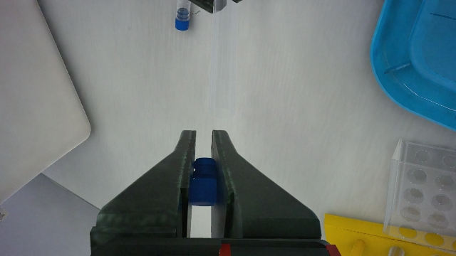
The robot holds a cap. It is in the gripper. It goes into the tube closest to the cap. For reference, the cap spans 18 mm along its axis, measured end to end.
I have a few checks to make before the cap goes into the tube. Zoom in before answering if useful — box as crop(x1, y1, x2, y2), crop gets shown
crop(110, 80, 270, 240)
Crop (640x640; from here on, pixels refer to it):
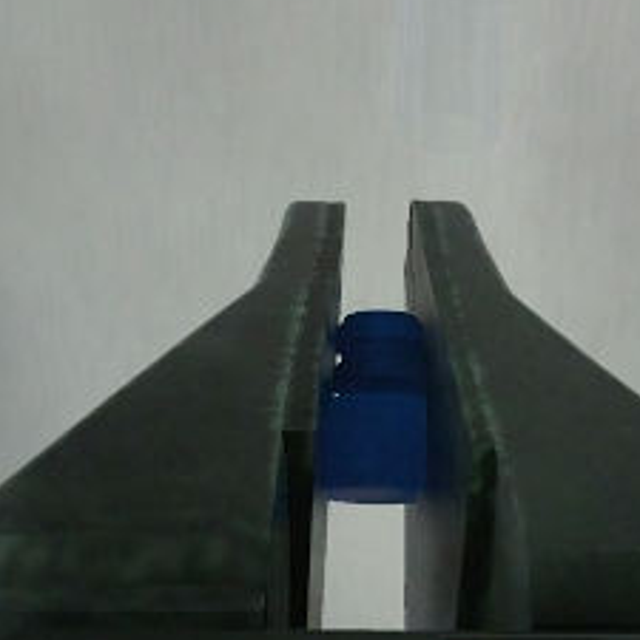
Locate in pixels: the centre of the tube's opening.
(446, 131)
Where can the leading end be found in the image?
(381, 319)
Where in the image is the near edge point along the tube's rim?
(447, 111)
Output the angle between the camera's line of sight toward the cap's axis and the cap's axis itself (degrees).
75
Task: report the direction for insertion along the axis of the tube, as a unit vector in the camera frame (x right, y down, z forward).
[0.03, -0.93, 0.37]
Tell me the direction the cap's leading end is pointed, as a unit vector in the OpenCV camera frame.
[0.00, -0.94, 0.34]
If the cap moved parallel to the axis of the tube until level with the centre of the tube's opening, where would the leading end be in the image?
(392, 117)
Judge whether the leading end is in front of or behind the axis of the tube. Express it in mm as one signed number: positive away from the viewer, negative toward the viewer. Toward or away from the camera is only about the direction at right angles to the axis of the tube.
-3.1
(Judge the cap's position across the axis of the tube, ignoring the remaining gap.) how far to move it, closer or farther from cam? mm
farther, 3.1 mm
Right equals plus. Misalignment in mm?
-5.9 mm
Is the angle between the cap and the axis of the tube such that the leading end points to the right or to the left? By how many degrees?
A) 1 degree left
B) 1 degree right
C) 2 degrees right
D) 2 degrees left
D
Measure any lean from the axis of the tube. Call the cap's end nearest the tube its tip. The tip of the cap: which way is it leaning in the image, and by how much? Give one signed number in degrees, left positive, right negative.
2°
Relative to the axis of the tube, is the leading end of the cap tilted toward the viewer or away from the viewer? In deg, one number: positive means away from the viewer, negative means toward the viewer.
-2
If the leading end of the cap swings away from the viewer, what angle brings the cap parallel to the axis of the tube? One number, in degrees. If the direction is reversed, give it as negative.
2
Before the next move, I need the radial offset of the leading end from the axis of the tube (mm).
6.6
